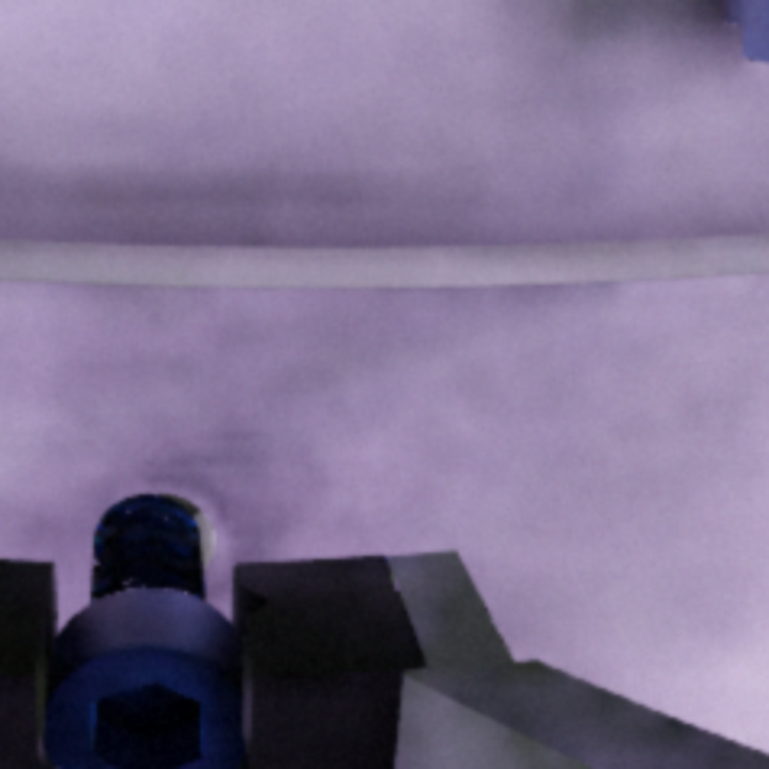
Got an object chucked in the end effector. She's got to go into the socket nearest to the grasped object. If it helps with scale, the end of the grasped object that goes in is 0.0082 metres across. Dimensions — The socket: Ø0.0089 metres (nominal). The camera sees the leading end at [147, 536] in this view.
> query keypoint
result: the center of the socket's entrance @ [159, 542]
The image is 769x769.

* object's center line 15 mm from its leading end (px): [145, 632]
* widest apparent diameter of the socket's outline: 109 px
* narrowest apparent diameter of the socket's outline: 92 px
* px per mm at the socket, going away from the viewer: 10.4
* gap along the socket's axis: 6 mm
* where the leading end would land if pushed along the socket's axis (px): [151, 505]
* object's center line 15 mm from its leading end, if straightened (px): [134, 628]
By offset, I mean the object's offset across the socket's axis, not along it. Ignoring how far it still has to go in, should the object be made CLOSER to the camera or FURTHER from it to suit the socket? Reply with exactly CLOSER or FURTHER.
FURTHER
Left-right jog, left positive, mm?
-1 mm
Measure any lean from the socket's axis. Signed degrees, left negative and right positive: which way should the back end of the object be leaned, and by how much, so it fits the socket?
-3°
